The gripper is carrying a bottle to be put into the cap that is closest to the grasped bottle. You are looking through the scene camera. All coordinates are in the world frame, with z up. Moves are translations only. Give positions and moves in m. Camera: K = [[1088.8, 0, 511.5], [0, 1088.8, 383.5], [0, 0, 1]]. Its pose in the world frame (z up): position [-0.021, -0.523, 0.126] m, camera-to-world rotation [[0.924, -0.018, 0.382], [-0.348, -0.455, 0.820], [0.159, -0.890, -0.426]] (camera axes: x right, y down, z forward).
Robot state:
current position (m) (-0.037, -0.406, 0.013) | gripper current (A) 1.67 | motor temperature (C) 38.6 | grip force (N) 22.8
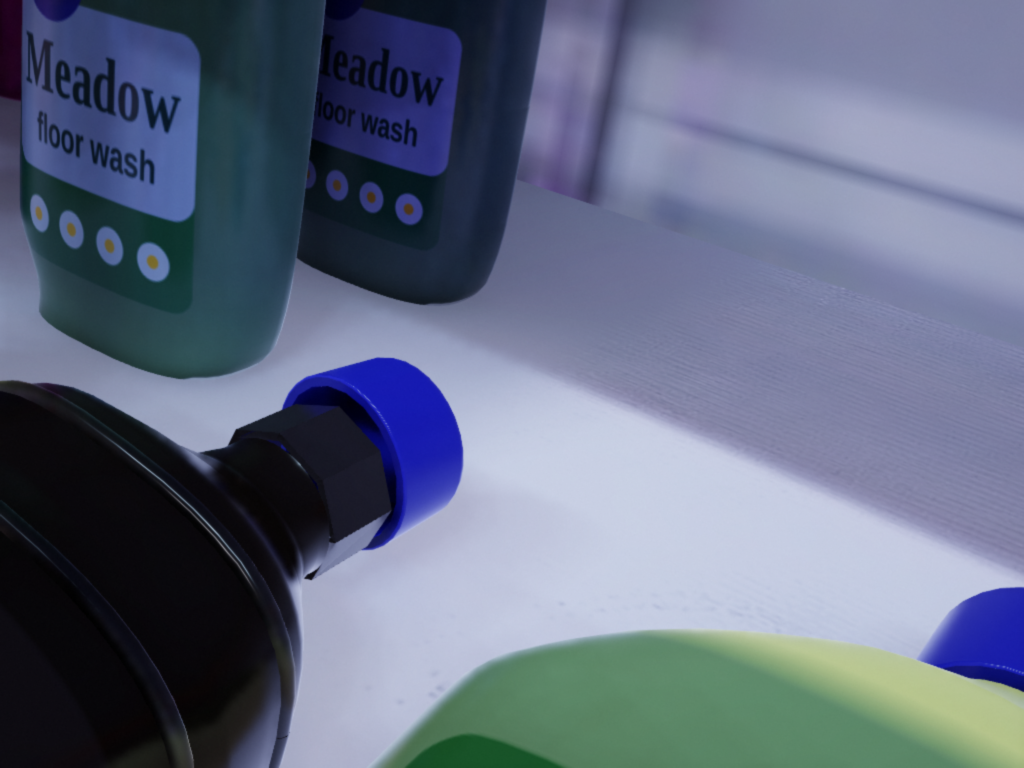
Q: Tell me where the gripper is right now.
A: (-0.037, -0.406, 0.013)

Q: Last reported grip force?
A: 22.8 N

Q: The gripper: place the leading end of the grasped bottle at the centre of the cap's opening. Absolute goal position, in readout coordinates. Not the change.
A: (-0.035, -0.402, 0.013)
